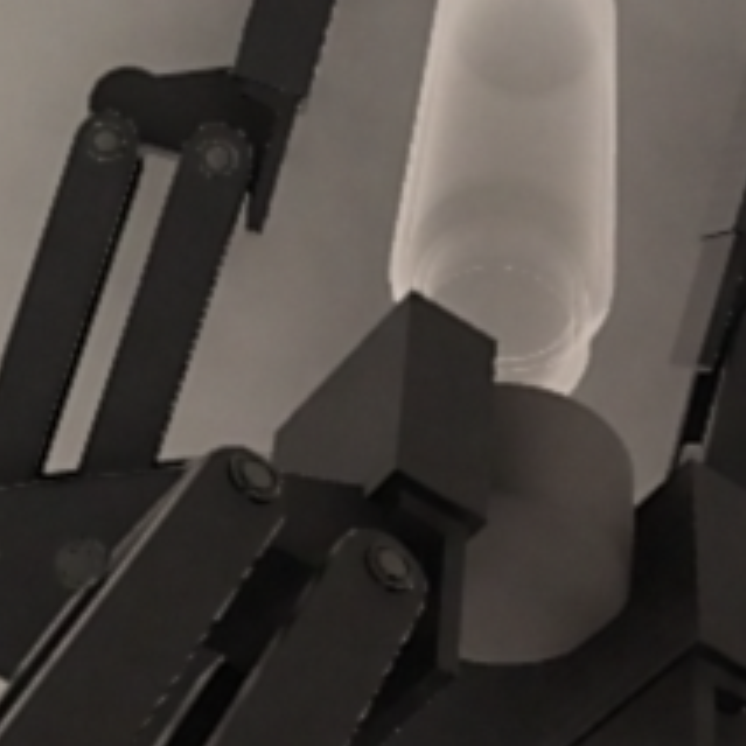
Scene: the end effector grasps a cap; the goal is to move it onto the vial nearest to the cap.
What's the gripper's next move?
Swing the cap's back end 14° to the near side, pivoting on its leading end. Shift the cap 1.7 mm left. Then guide it straight on.
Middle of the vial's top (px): (494, 348)
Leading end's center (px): (505, 469)
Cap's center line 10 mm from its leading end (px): (497, 563)
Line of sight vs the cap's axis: 46°
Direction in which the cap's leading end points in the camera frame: [0.06, -0.73, 0.68]
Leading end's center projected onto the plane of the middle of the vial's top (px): (514, 358)
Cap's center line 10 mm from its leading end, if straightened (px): (500, 538)
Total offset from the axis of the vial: 1.9 mm
